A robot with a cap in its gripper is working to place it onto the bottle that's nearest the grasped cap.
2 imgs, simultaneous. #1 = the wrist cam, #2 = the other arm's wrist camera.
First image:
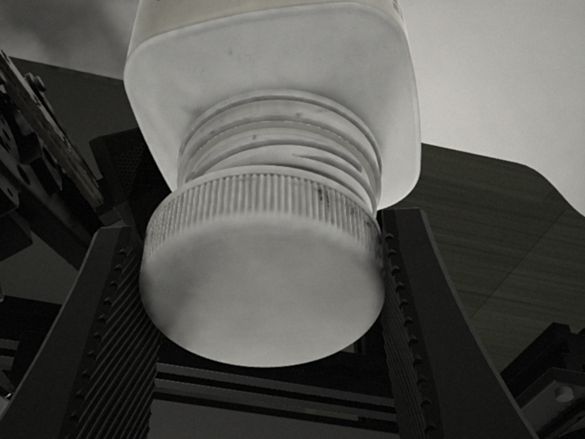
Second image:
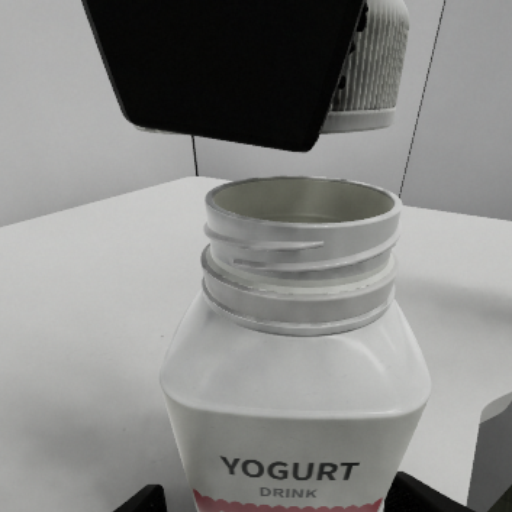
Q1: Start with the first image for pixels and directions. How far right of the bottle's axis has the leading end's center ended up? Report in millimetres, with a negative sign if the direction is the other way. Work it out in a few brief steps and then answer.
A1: Leading end at (264, 250), bottle at (278, 232)
Gap along the axis ≈ 9.6 mm
Pushed straight on, it lands at (266, 209)
Its miss has a component of 13.0 px left
Scale that way ≈ 5.5 px/mm
Offset = 13.0 / 5.5 = 2.4 mm
So: -2.4

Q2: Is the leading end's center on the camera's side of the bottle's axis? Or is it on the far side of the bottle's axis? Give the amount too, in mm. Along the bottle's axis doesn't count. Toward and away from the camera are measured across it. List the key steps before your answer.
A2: The first image: leading end at (264, 250), bottle at (278, 232)
The second image: leading end at (264, 124), bottle at (302, 195)
Let g be the gap along the axis, d the offset away from the first image's camera, and s the offset to the right in the first image
s ≈ -2.4 mm
In the first image it looks 3.1 mm out along the axis: 0.76 g + 0.65 d + 0.01 s = 3.1
In the second image it looks -6.8 mm across the axis (right is positive): 0.98 d + 0.22 s = -6.8
Solving: g = 9.6 mm, d = -6.4 mm
So: camera's side, 6.4 mm

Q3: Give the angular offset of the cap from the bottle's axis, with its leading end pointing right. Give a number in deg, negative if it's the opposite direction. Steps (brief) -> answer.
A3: Leading end at (264, 250)
10 mm back along its center line: (263, 298)
If it were straight, that would be at (262, 299)
The difference has a component of 0.8 px right
At about 6.26 px/mm, that's 0.8 / 6.26 = 0.1 mm
Its tail end leans asin(0.1 / 10) = 1° that way, so its leading end points left
So: -1

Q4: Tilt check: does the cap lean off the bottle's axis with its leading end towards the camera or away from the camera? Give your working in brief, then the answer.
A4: If it were straight, the cap would be seen about 51° from end-on
It's seen about 49° from end-on
Its tail end leans 51 - 49 = 2° towards the camera, so its leading end points away from the camera
So: away
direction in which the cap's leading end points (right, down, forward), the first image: [-0.01, -0.73, 0.68]
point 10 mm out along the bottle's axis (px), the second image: (307, 121)
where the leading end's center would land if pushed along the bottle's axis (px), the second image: (265, 195)

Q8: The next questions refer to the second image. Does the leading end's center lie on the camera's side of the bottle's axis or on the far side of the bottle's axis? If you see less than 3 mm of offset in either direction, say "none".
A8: none
